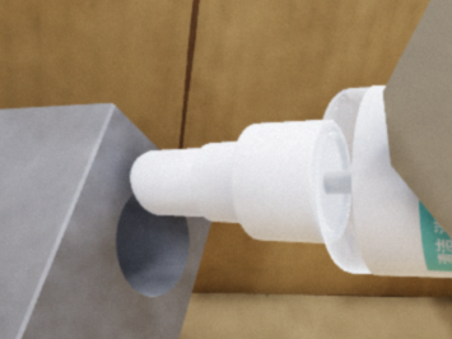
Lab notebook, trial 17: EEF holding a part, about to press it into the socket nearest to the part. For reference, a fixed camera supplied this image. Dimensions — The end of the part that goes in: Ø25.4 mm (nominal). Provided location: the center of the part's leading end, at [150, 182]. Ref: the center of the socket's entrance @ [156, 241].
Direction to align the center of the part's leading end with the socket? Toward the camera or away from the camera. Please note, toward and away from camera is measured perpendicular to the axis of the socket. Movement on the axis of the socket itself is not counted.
away
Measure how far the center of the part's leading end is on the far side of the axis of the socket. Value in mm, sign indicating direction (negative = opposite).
-5.3
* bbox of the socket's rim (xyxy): [116, 185, 189, 296]
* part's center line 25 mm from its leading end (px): [250, 182]
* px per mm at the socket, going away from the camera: 2.7
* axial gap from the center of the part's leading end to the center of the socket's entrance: 3.0 mm
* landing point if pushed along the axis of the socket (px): [139, 183]
